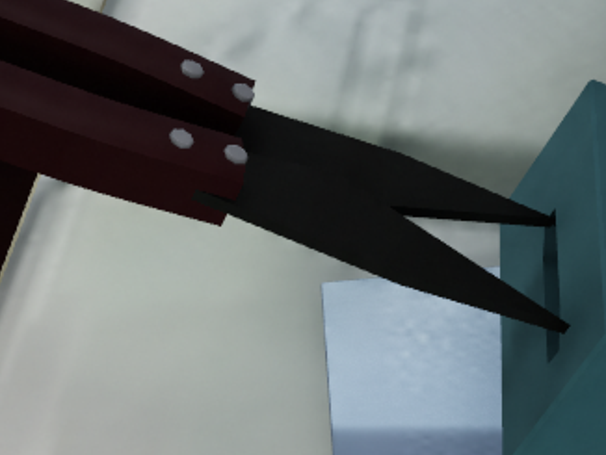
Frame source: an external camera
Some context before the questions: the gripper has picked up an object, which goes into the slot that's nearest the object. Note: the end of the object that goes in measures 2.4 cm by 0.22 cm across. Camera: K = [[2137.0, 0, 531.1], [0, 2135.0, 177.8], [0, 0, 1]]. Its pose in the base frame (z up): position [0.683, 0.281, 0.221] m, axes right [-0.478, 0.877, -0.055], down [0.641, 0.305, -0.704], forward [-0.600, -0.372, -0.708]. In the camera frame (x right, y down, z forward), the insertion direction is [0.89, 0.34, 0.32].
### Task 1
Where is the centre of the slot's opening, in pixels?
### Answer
[551, 284]
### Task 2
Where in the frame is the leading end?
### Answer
[560, 274]
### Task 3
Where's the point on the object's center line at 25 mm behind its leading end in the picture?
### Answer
[378, 208]
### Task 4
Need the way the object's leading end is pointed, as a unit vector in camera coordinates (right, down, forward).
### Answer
[0.89, 0.34, 0.31]
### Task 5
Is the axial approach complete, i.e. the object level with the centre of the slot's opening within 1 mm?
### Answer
Yes
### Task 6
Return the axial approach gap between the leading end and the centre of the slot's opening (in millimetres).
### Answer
0
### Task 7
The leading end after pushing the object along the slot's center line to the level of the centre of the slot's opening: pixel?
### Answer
[561, 275]
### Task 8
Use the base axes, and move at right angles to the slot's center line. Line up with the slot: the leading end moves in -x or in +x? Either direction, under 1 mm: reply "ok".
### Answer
ok
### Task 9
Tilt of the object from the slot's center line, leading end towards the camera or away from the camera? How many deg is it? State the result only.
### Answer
1° towards
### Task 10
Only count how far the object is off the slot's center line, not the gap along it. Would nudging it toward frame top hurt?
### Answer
Yes
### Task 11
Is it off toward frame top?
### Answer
Yes
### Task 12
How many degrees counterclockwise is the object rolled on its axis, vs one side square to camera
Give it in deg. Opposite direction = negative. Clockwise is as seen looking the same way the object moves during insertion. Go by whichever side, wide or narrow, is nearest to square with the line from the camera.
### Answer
-32
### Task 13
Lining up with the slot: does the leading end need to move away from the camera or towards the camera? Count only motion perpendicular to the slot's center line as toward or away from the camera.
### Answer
Away
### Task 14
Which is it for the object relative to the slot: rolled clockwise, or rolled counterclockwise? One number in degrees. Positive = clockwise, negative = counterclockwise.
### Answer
-7
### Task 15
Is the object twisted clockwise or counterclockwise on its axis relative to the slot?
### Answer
Counterclockwise
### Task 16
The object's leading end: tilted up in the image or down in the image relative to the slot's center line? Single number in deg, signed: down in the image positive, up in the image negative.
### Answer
0
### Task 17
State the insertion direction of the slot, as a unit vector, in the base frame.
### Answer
[-0.40, 0.76, -0.51]
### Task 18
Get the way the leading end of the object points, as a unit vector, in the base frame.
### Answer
[-0.39, 0.77, -0.50]
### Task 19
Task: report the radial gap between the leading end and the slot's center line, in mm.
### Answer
3
